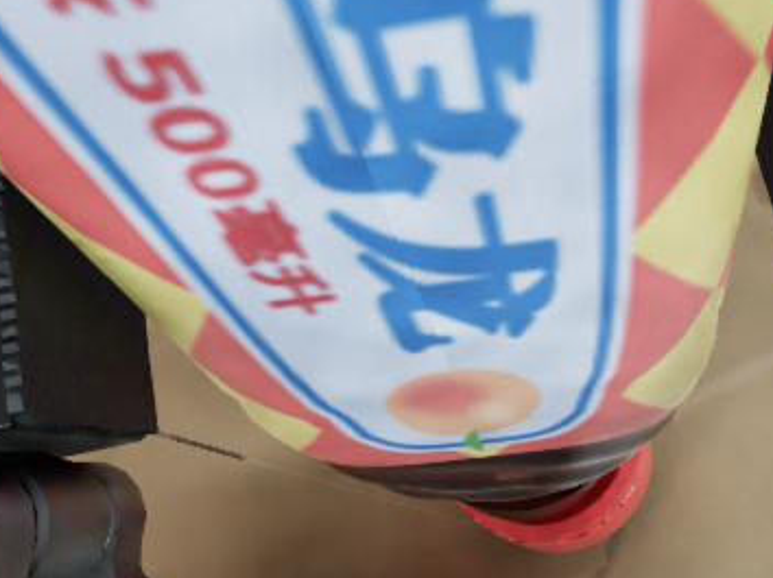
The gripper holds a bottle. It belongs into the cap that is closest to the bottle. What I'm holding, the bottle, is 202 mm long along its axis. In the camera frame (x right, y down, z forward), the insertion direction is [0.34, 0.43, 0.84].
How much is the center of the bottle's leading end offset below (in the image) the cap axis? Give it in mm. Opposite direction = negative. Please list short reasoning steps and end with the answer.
Bottom at (519, 430), cap at (537, 434)
Gap along the axis ≈ 4.8 mm
Pushed straight in, it lands at (526, 437)
Its miss has a component of 2.6 px down in the image
Scale that way ≈ 5.06 px/mm
Offset = 2.6 / 5.06 = 0.5 mm
Final answer: 0.5
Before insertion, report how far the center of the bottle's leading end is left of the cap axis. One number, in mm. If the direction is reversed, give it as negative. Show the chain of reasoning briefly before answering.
Bottom at (519, 430), cap at (537, 434)
Gap along the axis ≈ 4.8 mm
Pushed straight in, it lands at (526, 437)
Its miss has a component of 10.8 px left
Scale that way ≈ 5.08 px/mm
Offset = 10.8 / 5.08 = 2.1 mm
Final answer: 2.1
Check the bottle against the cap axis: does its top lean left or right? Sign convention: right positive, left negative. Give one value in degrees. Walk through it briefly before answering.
Bottom at (519, 430)
50 mm back along its center line: (483, 302)
If it were straight, that would be at (420, 326)
The difference has a component of 61.5 px right
At about 6.82 px/mm, that's 61.5 / 6.82 = 9.0 mm
Its top leans asin(9.0 / 50) = 10° that way, so its bottom points left
Final answer: 10
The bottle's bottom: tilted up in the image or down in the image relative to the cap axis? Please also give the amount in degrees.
Down, 3°
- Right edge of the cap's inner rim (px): (627, 424)
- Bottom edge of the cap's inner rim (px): (541, 525)
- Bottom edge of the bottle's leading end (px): (522, 520)
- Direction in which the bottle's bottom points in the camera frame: [0.16, 0.50, 0.85]
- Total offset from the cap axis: 2.2 mm
